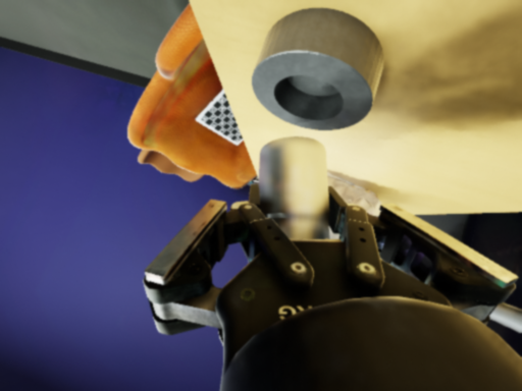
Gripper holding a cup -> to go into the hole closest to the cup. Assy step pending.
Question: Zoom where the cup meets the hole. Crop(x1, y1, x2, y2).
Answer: crop(180, 0, 440, 260)
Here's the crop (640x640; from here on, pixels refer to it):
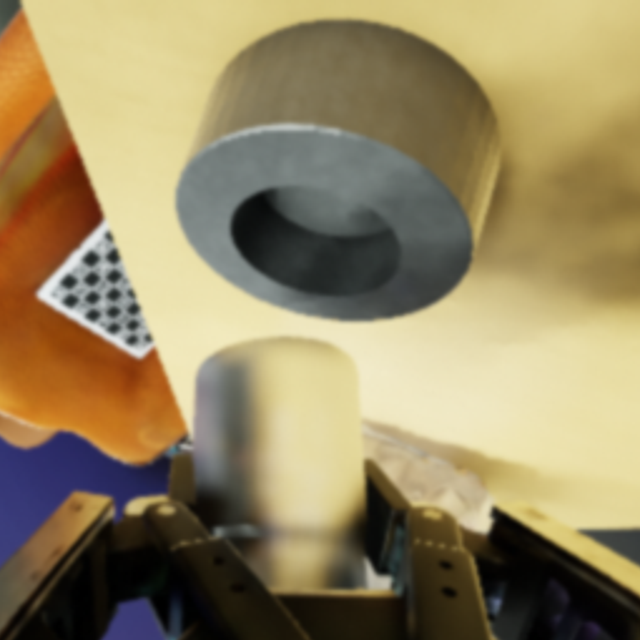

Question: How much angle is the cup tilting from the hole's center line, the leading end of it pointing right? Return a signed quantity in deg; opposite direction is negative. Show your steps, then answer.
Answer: Leading end at (274, 365)
50 mm back along its center line: (276, 514)
If it were straight, that would be at (228, 507)
The difference has a component of 47.4 px right
At about 3.12 px/mm, that's 47.4 / 3.12 = 15.2 mm
Its back end leans asin(15.2 / 50) = 18° that way, so its leading end points left
Answer: -18

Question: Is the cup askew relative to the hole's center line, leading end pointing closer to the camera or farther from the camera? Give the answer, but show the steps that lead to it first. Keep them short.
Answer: If it were straight, the cup would be seen about 70° from end-on
It's seen about 68° from end-on
Its back end leans 70 - 68 = 2° closer to the camera, so its leading end points farther from the camera
Answer: Farther

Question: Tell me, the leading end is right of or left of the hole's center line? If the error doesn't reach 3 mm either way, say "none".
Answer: none

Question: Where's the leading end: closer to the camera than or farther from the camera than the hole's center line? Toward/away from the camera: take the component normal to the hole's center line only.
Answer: Farther

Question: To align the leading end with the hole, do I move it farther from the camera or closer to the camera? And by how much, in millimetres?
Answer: Closer, 8.0 mm
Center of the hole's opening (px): (312, 249)
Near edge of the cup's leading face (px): (283, 332)
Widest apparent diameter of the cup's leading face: 149 px
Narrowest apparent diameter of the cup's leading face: 57 px
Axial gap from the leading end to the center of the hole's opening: 38.0 mm
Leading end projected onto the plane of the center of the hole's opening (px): (307, 262)
